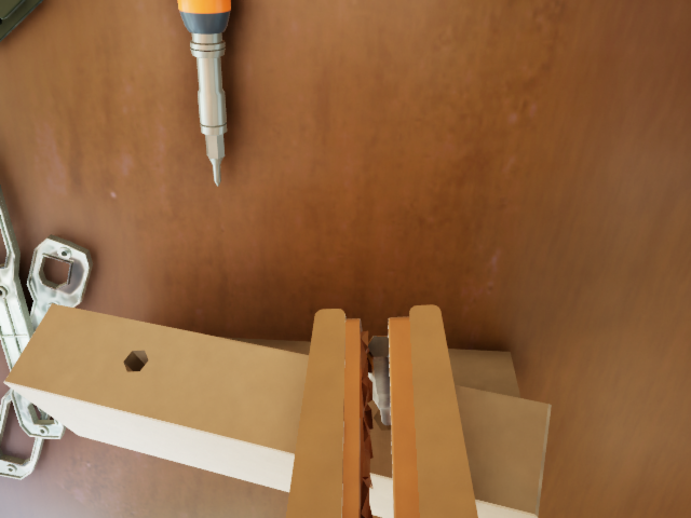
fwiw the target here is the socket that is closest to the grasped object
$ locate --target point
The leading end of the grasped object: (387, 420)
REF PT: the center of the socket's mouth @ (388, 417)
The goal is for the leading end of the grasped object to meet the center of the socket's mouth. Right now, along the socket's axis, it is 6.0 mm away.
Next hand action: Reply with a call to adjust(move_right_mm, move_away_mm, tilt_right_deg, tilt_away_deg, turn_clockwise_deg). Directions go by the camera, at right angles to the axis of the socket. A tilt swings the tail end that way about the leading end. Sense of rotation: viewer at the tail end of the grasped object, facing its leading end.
adjust(0.3, 2.9, -4, 0, 0)
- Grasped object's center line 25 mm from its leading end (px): (381, 356)
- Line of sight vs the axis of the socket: 22 degrees
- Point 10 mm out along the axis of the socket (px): (383, 396)
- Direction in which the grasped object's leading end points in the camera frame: [0.09, 0.59, 0.80]
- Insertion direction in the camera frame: [0.15, 0.57, 0.81]
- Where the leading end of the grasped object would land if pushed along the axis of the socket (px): (390, 432)
